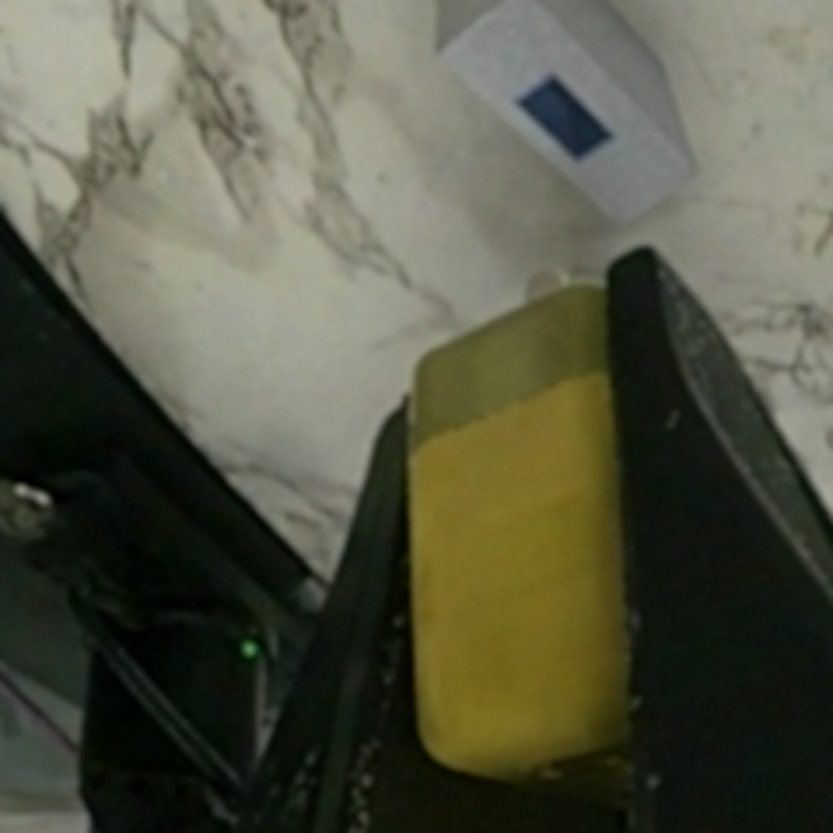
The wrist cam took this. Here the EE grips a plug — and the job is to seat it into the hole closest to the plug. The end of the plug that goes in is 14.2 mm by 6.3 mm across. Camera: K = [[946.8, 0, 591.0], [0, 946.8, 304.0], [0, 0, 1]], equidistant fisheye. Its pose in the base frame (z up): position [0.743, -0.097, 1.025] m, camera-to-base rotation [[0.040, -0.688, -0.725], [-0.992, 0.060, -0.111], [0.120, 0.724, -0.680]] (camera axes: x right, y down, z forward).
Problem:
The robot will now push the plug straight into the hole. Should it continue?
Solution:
Not yet. Turn the plug 8 deg counterclockwise, as seen from its rear end. Move the plug 3.4 mm right and 3.2 mm towards the camera. Then guide it straight in.
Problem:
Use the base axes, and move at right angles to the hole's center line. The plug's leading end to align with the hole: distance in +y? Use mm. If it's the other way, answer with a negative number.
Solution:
-2.9
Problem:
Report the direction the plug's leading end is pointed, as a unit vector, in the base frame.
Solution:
[0.03, 0.00, -1.00]
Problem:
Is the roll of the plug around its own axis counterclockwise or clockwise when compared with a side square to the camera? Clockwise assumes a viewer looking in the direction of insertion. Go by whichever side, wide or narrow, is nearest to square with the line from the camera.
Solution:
Counterclockwise
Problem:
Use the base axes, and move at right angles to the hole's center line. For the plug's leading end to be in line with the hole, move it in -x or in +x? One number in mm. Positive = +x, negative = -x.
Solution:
3.7
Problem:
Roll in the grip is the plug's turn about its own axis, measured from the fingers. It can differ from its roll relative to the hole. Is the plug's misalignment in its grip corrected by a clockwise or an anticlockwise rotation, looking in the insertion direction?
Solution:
Anticlockwise
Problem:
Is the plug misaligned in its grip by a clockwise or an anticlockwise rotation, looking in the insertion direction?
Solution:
Clockwise
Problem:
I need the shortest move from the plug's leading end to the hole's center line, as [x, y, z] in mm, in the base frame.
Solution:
[3.7, -2.9, 0.0]
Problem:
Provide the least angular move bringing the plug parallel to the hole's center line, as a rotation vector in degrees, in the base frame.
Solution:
[0, 1, 0]
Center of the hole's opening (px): (565, 119)
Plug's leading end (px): (570, 299)
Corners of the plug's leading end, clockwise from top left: (524, 278), (560, 261), (612, 320), (579, 335)
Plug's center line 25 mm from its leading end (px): (593, 459)
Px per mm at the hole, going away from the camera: 5.1
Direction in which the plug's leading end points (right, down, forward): [-0.12, -0.74, 0.66]
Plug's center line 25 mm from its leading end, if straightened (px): (592, 456)
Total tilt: 1 deg
